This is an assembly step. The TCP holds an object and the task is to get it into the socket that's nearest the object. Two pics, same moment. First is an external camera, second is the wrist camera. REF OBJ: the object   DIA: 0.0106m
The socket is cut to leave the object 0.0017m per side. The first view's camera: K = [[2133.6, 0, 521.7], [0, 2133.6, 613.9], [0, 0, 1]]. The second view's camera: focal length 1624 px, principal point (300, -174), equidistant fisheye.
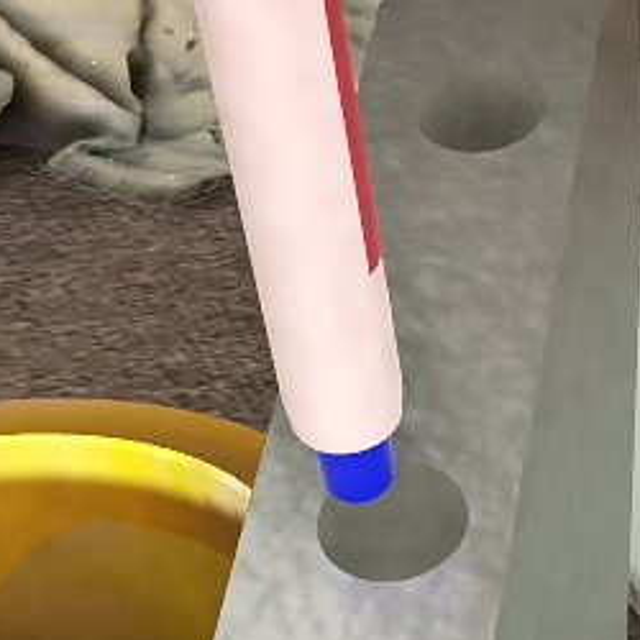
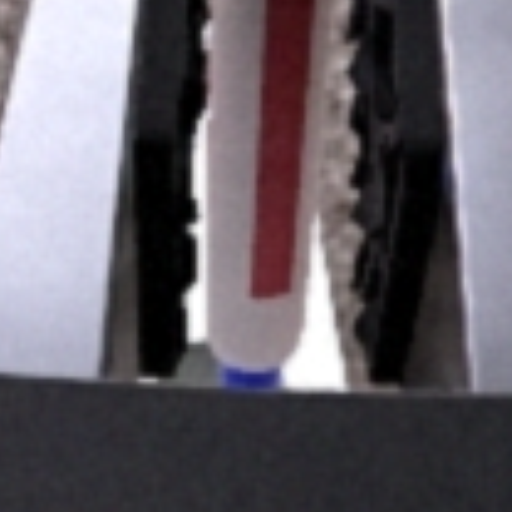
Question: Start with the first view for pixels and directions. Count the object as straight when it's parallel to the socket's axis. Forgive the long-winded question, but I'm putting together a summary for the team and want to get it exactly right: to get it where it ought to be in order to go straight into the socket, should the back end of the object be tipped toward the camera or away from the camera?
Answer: Toward
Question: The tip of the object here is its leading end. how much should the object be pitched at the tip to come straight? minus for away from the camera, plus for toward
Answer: -4.9°
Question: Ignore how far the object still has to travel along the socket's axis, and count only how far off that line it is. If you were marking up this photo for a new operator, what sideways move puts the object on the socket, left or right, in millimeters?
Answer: Right, 2.1 mm
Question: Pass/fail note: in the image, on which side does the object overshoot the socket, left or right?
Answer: Left
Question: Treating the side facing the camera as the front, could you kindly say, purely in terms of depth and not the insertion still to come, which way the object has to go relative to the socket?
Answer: Toward the front
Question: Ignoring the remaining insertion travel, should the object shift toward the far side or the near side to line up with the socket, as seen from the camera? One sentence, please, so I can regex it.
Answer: It should shift toward the near side.
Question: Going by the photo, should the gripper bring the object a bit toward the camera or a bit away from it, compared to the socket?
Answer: A bit toward the camera, 3.1 mm.
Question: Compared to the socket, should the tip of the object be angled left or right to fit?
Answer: Right.
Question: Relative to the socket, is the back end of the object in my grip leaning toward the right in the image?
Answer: Yes
